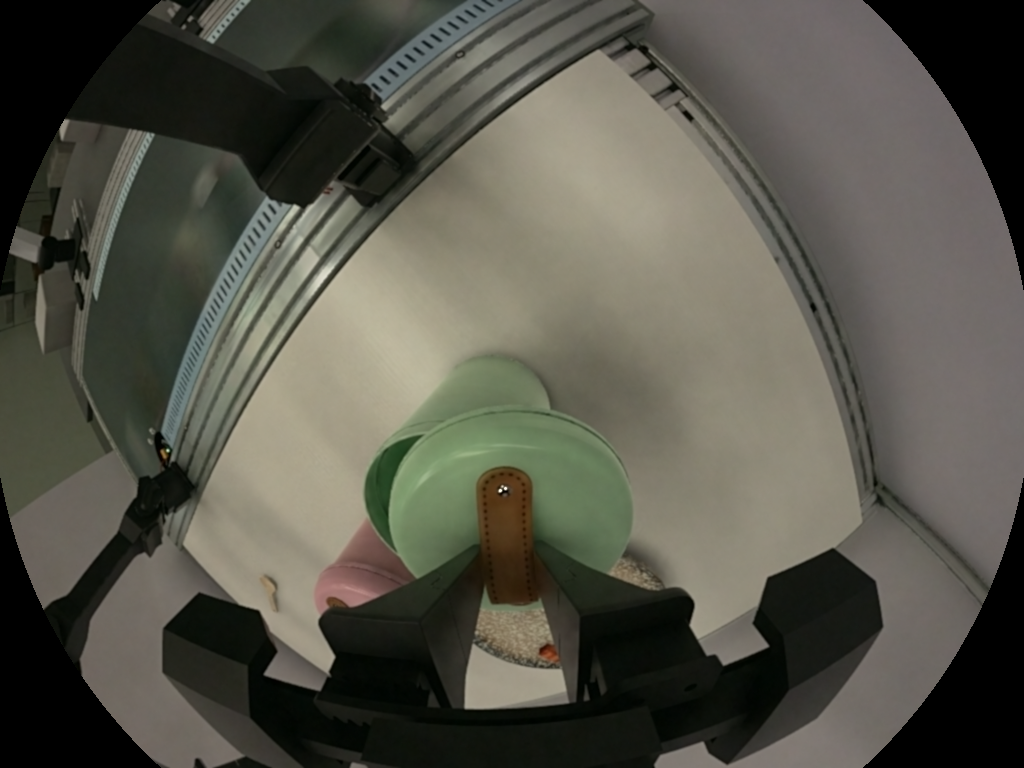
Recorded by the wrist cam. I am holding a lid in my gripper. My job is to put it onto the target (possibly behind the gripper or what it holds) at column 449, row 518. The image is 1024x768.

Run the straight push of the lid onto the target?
No. Tilt the lid's tail end 8° to the left, pivoting on its leading end. Shift the lid 29.2 mm to the left and 24.7 mm further from the camera. Then guide it straight on.

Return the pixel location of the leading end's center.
[511, 515]

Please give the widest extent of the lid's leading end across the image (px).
236

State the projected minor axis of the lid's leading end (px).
182

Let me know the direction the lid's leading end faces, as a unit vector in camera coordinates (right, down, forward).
[-0.03, -0.33, 0.94]

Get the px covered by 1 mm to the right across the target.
1.9

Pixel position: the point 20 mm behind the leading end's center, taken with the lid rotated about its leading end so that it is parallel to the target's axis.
[507, 543]

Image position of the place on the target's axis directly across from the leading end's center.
[443, 534]

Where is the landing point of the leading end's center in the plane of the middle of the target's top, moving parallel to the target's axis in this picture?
[514, 498]
